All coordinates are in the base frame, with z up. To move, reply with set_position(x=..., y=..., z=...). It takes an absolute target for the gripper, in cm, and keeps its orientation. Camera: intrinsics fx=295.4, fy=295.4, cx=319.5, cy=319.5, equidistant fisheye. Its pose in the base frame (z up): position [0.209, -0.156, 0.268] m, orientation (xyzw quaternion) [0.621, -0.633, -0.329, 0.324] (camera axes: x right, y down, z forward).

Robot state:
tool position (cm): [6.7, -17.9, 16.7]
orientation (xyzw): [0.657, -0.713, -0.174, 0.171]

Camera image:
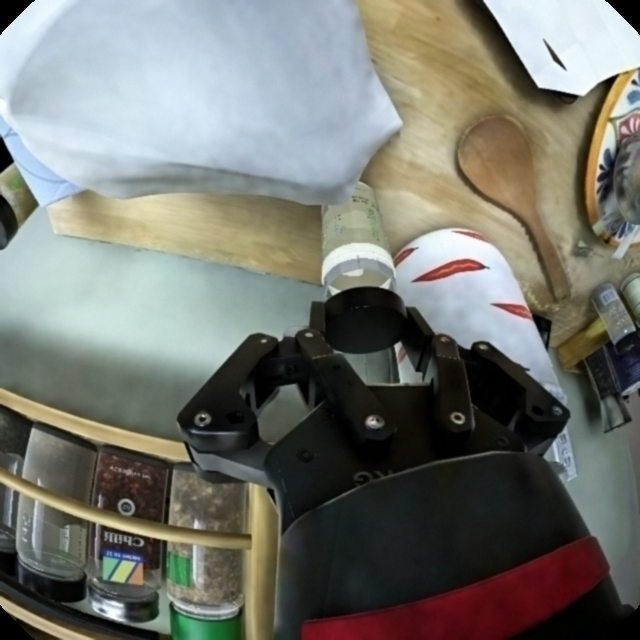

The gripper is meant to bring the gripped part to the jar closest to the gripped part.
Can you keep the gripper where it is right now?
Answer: set_position(x=6.7, y=-17.9, z=16.7)
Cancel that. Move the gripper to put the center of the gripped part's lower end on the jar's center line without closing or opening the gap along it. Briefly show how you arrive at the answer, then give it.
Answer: Now at [6.7, -17.9, 16.7]
Move by [0.2, 0.0, 0.0]
x: 6.7 + 0.2 = 6.9
y: -17.9 + 0.0 = -17.9
z: 16.7 + 0.0 = 16.7
=> set_position(x=6.9, y=-17.9, z=16.7)
